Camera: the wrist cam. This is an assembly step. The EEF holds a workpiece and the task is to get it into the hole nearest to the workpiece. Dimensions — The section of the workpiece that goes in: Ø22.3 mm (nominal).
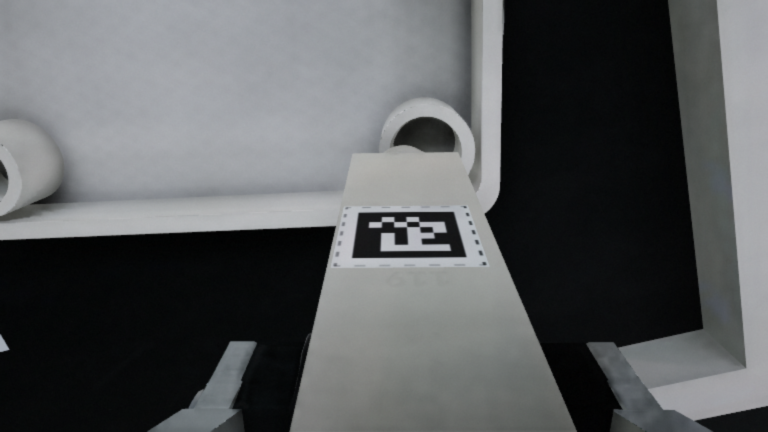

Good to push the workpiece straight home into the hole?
Not yet. Tilt the workpiece's tail end 5.7° up in the image, pivoting on its leading end. Shift the workpiece 7.5 mm right and 6.6 mm up in the image. Then push it straight in.

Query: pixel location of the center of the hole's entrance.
[425, 152]

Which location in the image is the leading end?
[403, 173]

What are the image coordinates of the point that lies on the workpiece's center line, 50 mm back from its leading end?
[408, 238]

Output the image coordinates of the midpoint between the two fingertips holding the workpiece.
[418, 376]

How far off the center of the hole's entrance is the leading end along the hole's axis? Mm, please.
Hard to tell when looking along the axis: probably 0 to 16 mm. A look from the side would settle it.

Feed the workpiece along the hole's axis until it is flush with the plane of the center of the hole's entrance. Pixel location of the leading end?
[403, 171]

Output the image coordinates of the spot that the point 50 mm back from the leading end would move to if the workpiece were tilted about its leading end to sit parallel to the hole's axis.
[404, 219]
